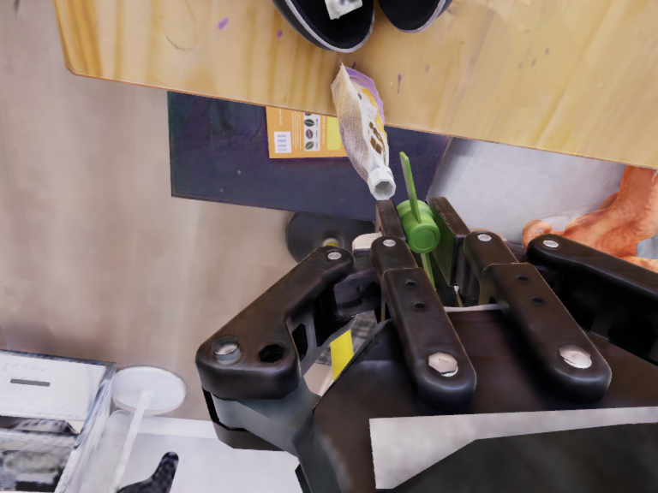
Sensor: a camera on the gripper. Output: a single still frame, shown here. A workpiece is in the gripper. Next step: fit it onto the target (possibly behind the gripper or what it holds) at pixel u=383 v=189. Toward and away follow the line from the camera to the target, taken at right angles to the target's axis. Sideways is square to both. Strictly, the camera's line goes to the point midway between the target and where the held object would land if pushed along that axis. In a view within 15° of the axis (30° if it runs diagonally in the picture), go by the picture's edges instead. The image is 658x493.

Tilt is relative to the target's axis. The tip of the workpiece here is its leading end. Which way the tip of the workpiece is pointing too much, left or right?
It points too much to the left.

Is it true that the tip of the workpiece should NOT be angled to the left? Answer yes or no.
yes

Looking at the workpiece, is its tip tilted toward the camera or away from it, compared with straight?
away

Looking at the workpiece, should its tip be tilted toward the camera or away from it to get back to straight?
toward

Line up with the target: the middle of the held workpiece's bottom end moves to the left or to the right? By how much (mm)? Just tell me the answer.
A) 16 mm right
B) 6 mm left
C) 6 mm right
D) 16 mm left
B

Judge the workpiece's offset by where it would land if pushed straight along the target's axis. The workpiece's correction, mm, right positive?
-6 mm
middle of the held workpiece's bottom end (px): (410, 219)
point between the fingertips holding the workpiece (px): (409, 219)
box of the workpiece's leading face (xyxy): [389, 199, 431, 238]
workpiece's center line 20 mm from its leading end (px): (424, 239)
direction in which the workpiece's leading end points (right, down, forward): [-0.09, -0.46, 0.88]
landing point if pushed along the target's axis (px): (394, 184)
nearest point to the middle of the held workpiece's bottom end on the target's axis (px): (398, 224)
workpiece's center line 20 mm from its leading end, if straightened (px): (423, 246)
